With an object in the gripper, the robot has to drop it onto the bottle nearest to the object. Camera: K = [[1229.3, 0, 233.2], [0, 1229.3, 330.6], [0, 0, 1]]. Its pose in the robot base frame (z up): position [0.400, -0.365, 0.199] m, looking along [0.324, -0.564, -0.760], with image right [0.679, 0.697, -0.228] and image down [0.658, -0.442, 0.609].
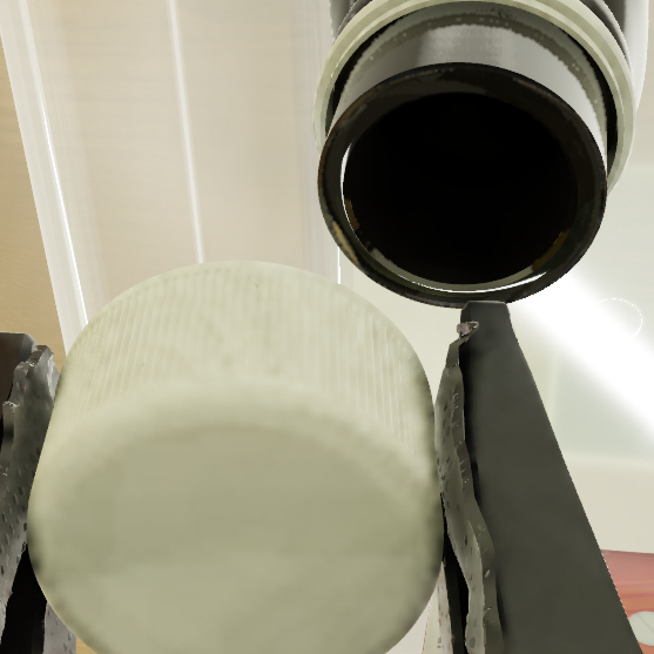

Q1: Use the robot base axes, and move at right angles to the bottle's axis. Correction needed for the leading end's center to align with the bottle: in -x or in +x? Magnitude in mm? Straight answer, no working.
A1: +x, 3 mm

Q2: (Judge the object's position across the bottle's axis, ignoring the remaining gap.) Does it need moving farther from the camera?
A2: No.

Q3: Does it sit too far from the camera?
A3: Yes.
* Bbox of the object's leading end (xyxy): [56, 258, 432, 562]
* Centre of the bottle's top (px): (457, 197)

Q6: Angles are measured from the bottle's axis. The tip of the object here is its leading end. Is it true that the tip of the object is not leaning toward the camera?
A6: Yes

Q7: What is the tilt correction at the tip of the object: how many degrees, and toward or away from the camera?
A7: 8° toward the camera

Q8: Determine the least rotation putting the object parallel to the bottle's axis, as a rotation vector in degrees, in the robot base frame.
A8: [11, -3, 0]
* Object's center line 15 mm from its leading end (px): (233, 555)
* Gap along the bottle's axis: 21 mm
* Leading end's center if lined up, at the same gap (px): (430, 353)
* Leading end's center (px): (243, 422)
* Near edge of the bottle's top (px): (496, 69)
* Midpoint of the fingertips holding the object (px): (244, 349)
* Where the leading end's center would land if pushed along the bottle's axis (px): (294, 269)

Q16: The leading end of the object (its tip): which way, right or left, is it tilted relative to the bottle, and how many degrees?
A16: Left, 9°

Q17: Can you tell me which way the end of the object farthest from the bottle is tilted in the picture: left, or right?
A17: Right

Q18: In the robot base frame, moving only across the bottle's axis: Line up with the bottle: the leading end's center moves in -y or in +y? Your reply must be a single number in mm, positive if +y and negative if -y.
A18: 17

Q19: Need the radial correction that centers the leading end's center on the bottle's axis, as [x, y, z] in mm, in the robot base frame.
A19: [2.6, 16.6, 0.0]

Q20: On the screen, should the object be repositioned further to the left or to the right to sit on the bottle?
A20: It should be repositioned further to the right.

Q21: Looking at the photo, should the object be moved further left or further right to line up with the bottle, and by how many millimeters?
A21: Further right, 12 mm
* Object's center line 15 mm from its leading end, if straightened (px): (195, 567)

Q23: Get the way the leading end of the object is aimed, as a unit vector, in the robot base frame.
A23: [-0.05, -0.20, -0.98]
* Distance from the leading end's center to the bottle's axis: 17 mm
